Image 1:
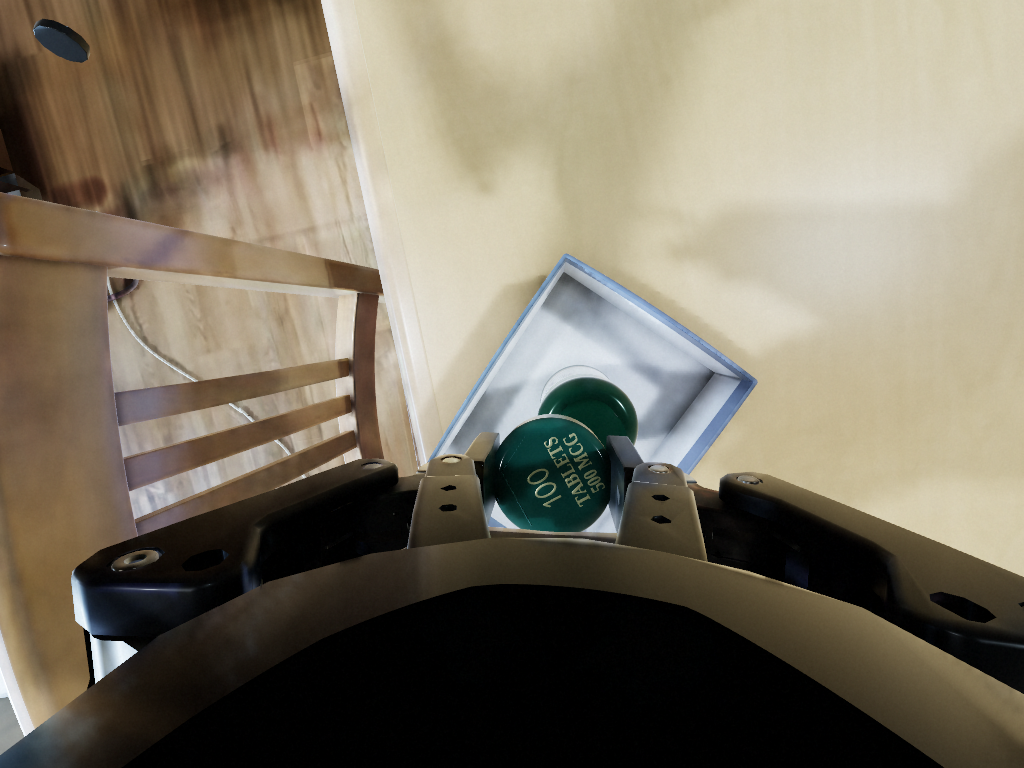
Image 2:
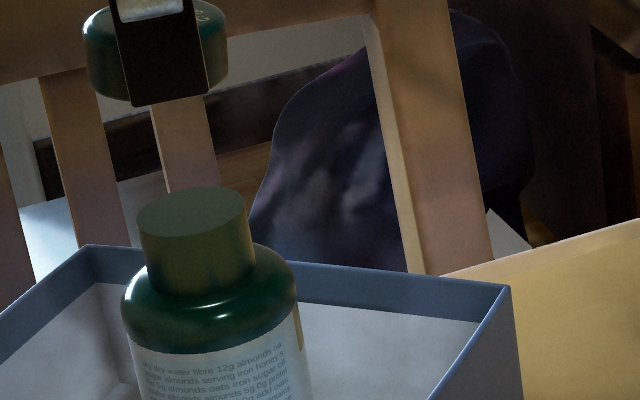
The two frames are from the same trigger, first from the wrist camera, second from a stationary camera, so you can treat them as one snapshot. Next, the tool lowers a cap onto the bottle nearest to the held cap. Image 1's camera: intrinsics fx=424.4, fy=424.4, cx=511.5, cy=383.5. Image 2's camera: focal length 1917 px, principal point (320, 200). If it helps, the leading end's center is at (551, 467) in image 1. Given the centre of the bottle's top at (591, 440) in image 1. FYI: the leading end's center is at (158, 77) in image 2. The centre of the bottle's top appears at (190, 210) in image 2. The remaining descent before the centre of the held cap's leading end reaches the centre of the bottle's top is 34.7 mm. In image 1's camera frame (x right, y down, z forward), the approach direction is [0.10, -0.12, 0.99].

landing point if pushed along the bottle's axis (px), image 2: (181, 187)
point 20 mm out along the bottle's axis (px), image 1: (595, 453)
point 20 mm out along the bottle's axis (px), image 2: (177, 146)
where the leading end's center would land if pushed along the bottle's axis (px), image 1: (552, 442)
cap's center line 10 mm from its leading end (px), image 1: (551, 474)
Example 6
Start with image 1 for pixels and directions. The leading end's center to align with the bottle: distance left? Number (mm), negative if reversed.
-17
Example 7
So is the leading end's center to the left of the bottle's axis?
yes
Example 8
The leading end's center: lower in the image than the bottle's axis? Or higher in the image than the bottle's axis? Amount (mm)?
lower, 2 mm
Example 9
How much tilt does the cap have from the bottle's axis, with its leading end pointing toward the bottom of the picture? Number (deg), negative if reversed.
6
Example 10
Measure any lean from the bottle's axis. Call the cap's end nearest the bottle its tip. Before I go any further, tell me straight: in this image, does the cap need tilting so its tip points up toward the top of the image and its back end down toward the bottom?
Yes
